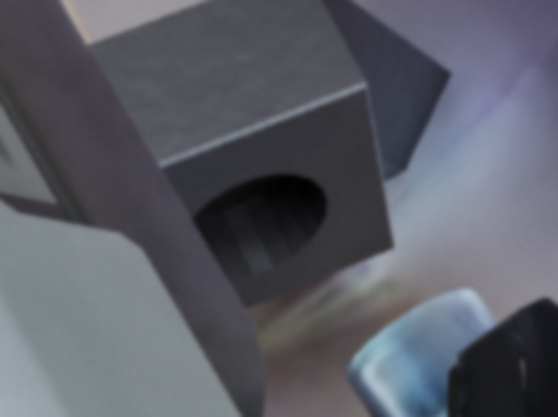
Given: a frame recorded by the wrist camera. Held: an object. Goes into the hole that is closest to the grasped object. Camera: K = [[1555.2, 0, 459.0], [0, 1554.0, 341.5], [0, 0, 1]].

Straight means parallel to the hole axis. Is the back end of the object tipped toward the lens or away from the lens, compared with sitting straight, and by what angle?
Away from the lens, 11°
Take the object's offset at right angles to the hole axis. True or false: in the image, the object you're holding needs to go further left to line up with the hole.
True
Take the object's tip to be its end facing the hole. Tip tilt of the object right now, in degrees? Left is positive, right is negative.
+8°
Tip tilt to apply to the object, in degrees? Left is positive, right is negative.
-8°
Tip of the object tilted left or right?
Left
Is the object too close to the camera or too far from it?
Too close
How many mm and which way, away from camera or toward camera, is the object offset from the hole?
5.0 mm toward the camera.
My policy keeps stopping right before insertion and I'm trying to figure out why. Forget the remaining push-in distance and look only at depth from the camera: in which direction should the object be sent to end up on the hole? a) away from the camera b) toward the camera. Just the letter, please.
a
